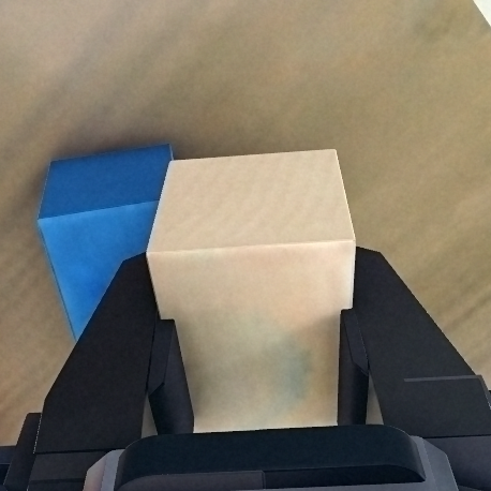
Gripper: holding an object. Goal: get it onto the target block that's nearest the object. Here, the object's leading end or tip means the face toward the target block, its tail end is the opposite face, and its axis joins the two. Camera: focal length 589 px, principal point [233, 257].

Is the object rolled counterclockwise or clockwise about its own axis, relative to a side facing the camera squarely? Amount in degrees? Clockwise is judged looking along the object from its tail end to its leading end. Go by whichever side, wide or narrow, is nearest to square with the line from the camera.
Counterclockwise, 2°
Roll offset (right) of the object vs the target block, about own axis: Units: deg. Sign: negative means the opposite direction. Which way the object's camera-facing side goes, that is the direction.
0
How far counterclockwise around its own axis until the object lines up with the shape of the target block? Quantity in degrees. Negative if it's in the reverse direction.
0
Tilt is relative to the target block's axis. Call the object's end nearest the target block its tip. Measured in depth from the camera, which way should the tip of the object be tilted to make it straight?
Away from the camera
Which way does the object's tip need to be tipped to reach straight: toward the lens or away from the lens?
Away from the lens, by 3°.
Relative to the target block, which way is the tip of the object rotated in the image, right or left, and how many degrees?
Right, 11 degrees
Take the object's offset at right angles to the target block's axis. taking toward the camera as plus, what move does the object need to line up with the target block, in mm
-11 mm
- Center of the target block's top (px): [134, 319]
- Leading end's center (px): [261, 283]
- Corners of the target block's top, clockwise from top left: [33, 218], [181, 196], [212, 395], [97, 417]
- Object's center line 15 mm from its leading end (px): [263, 334]
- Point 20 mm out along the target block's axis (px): [137, 381]
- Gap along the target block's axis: 0.010 m
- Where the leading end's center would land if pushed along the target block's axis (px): [253, 258]
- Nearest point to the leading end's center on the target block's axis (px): [136, 347]
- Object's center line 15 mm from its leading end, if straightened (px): [277, 329]
